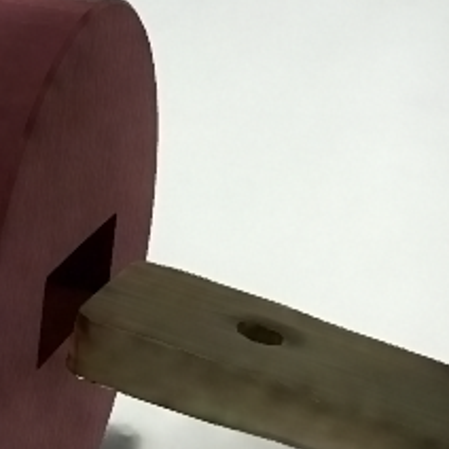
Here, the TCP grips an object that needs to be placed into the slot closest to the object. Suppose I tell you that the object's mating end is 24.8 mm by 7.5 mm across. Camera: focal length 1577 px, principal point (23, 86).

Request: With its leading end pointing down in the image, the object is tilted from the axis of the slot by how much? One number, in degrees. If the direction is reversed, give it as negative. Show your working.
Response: Leading end at (98, 310)
30 mm back along its center line: (343, 390)
If it were straight, that would be at (349, 362)
The difference has a component of 28.8 px down in the image
At about 8.86 px/mm, that's 28.8 / 8.86 = 3.3 mm
Its tail end leans asin(3.3 / 30) = 6° that way, so its leading end points up in the image
So: -6

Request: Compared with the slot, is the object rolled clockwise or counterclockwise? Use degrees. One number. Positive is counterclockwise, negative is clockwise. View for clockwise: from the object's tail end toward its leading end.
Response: -1
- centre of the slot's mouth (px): (79, 285)
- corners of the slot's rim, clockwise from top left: (45, 277), (117, 210), (108, 293), (36, 372)
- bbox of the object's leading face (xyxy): [59, 254, 133, 371]
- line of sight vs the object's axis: 77°
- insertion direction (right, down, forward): [-0.94, -0.16, 0.31]
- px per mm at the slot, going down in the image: 8.4
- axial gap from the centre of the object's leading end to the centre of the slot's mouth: 2.3 mm
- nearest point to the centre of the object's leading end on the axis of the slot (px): (97, 289)
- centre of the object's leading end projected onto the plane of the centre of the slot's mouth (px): (80, 306)
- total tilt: 6°
